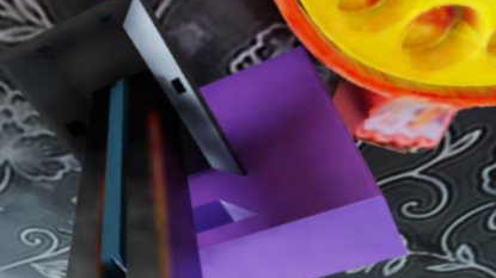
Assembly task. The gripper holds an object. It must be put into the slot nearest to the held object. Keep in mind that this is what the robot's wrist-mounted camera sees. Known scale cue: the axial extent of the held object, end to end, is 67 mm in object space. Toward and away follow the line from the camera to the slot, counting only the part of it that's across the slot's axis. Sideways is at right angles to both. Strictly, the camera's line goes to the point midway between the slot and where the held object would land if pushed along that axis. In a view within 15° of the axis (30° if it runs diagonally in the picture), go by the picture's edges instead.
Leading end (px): [182, 185]
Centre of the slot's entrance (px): [186, 223]
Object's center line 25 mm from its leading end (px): [144, 131]
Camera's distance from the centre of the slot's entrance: 14.7 cm
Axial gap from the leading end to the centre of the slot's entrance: 2.6 mm
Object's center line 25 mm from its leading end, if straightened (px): [142, 132]
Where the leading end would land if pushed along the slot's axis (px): [185, 190]
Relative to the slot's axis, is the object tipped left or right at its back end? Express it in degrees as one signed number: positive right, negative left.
1
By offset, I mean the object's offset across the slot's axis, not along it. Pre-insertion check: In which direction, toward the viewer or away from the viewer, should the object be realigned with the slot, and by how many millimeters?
Toward the viewer, 10.1 mm
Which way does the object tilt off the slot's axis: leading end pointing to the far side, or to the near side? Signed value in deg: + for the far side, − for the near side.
-1
